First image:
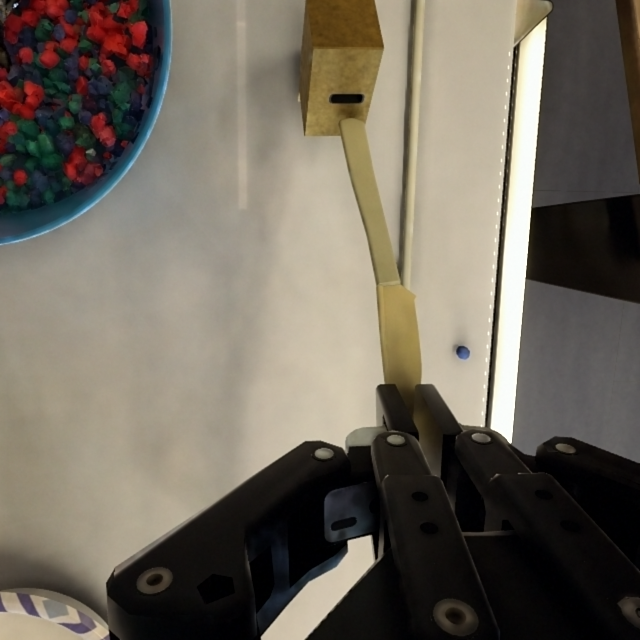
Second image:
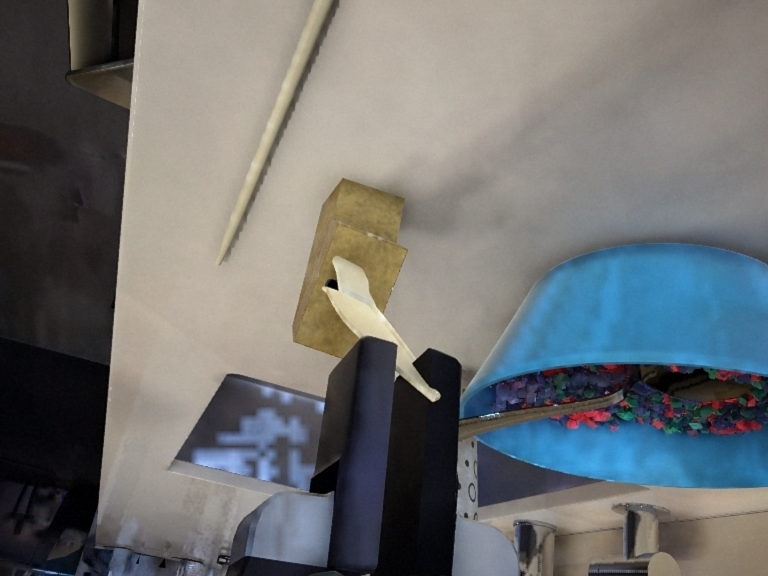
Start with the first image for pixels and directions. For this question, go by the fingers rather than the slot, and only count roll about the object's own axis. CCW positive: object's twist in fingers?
-11°
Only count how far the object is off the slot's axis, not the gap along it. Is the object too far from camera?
Yes
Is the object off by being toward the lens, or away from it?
Away from the lens, 9.9 mm.
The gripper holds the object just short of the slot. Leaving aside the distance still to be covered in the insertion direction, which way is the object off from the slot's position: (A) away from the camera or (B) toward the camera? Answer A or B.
A
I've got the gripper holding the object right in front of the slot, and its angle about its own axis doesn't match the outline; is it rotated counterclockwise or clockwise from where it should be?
It's rotated 6° clockwise from where it should be.
